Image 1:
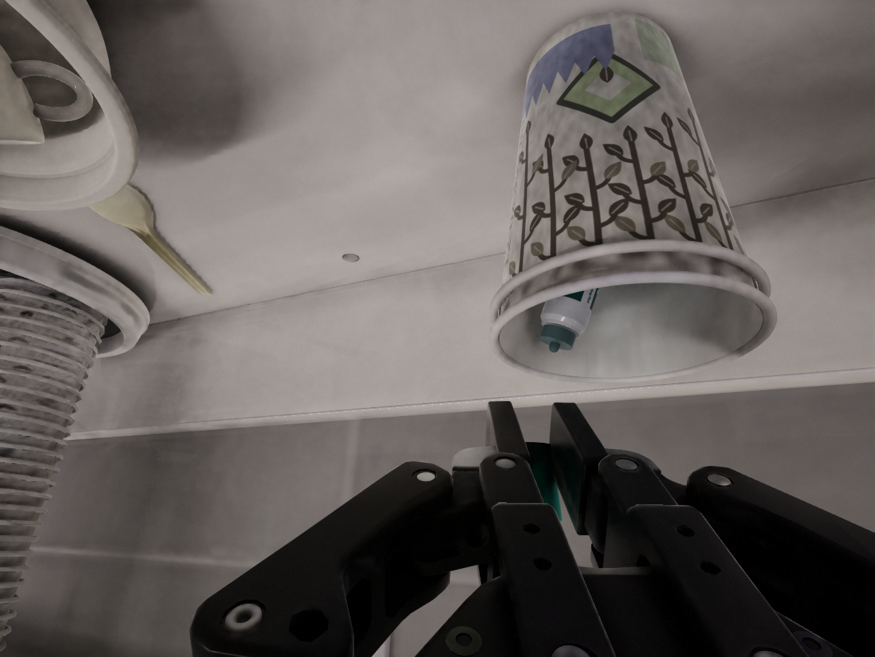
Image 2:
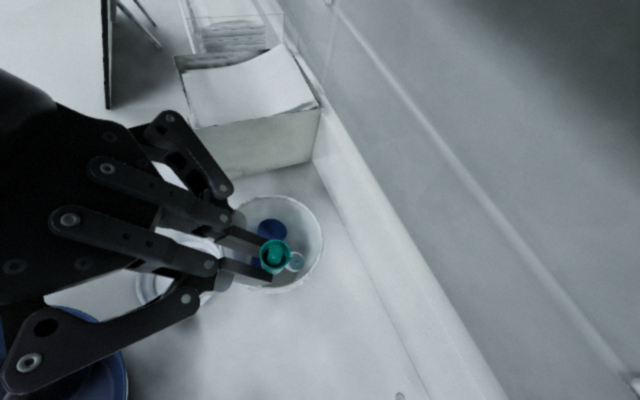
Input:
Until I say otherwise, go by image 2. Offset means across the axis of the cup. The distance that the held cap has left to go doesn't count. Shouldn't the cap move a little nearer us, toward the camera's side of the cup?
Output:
No

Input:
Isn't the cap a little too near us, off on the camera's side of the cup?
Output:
Yes

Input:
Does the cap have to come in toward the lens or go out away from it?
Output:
out

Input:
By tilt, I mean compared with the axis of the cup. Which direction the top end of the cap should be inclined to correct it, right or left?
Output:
It should be inclined to the left.

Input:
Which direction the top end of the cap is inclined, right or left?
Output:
It is inclined to the right.

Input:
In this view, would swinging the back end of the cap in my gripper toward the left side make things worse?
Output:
No
